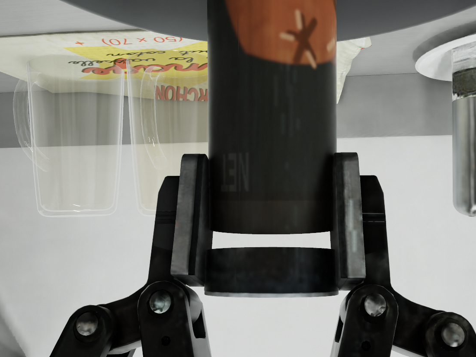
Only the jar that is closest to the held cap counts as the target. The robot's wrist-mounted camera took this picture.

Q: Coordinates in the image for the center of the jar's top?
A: (272, 228)

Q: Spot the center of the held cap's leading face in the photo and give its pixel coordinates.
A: (271, 251)

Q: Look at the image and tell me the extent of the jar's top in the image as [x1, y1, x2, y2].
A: [208, 224, 335, 234]

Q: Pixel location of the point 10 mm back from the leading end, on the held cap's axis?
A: (271, 284)

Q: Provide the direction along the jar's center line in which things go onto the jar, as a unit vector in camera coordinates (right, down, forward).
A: [-0.01, -1.00, -0.01]

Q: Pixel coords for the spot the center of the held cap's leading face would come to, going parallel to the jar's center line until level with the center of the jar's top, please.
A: (271, 229)

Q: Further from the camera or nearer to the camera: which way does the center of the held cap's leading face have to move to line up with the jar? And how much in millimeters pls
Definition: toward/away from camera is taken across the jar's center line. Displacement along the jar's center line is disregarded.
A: Hard to tell from this view: probably between 8 mm nearer and 9 mm further. I'd look again from closer, or from another side.

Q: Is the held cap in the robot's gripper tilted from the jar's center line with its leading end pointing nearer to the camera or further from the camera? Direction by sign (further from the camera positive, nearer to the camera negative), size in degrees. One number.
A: 10

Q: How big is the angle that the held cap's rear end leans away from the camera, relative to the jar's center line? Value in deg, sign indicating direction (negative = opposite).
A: -10
